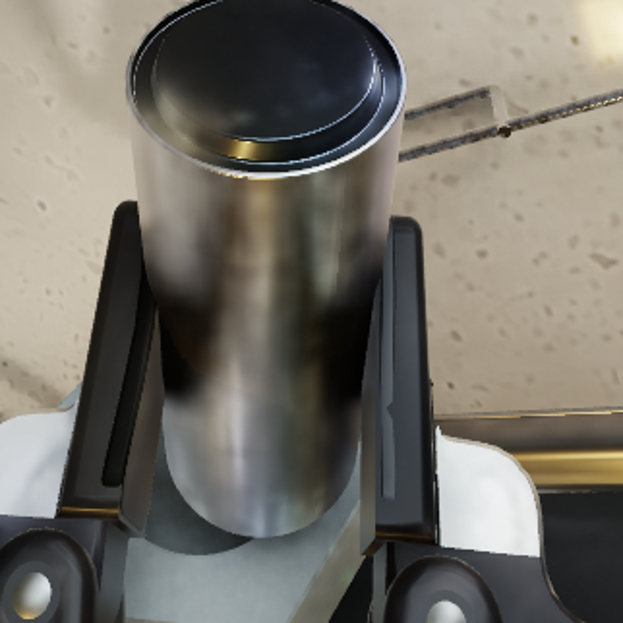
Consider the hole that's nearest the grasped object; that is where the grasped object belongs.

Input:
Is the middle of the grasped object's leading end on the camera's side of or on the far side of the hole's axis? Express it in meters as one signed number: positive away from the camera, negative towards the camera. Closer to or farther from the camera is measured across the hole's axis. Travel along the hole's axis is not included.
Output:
-0.0008
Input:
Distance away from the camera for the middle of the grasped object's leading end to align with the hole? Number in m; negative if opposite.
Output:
0.0008
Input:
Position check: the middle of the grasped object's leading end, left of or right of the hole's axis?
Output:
right
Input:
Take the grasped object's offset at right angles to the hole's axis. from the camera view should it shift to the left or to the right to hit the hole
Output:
to the left
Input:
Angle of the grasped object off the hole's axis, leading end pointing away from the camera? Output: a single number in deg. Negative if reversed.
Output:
0.7
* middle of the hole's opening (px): (204, 450)
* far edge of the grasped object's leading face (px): (257, 346)
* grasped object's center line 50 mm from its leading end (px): (264, 236)
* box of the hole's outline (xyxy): [106, 361, 301, 555]
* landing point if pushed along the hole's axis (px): (261, 451)
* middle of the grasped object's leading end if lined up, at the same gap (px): (203, 432)
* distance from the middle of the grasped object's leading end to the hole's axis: 0.0095 m
